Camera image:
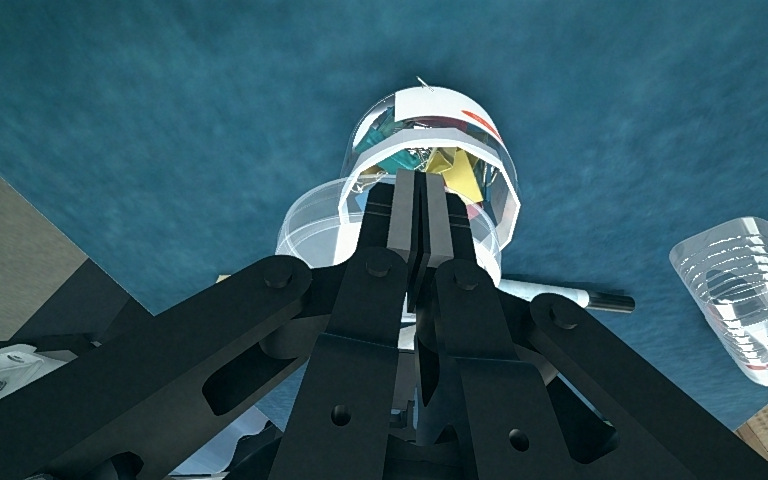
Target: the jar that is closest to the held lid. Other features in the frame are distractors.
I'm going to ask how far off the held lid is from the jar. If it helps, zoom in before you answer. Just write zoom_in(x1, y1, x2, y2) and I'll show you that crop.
zoom_in(280, 0, 710, 430)
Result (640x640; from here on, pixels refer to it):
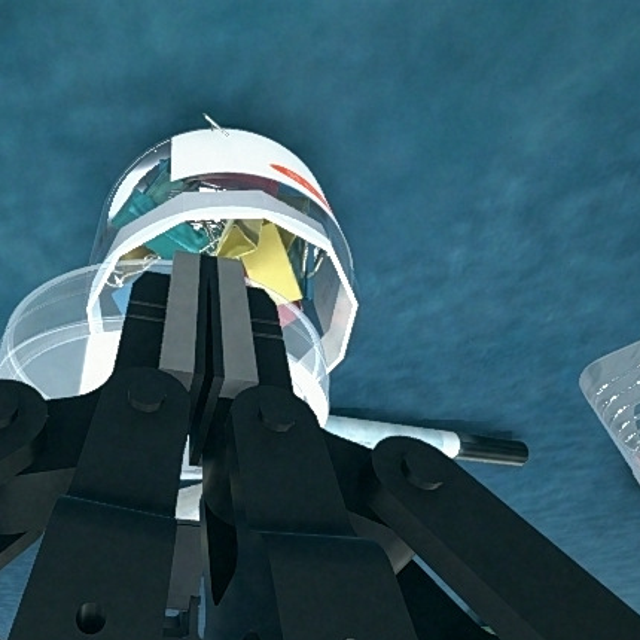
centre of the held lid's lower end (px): (161, 369)
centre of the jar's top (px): (218, 334)
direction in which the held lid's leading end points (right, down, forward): [0.08, -0.83, 0.56]
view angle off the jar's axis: 40°
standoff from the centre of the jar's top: 17 mm
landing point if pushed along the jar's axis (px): (163, 336)
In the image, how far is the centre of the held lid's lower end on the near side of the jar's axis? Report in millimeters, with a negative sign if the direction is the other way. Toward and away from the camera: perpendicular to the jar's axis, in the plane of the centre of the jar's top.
0
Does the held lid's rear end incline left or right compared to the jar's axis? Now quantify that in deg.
3° left
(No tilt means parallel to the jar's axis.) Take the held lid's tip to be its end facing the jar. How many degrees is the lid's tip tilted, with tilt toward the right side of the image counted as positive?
3°
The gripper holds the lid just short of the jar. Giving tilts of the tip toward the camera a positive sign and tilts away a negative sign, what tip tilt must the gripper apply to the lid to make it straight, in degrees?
-14°
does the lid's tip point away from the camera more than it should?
no
